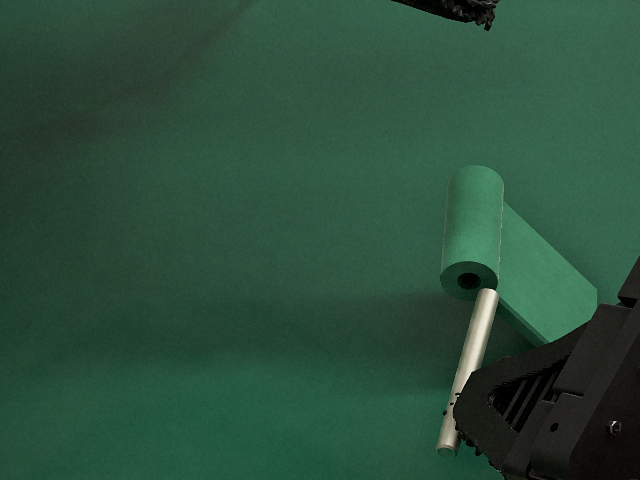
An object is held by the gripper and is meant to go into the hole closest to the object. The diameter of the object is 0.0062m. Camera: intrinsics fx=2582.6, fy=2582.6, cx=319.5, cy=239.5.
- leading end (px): (489, 293)
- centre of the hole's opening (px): (469, 281)
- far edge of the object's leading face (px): (488, 300)
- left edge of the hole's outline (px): (456, 280)
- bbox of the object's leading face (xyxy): [478, 286, 499, 300]
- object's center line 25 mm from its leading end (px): (470, 364)
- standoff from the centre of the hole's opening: 6.3 mm
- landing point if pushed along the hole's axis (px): (490, 277)
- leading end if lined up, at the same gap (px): (468, 297)
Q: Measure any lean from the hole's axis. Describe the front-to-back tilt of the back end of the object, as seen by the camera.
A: Leaning away from the camera
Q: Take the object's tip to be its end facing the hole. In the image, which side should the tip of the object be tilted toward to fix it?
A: Left
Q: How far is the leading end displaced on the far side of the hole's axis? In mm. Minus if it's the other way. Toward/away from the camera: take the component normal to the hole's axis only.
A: -2.0
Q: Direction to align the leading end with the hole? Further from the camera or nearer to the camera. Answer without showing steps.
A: further
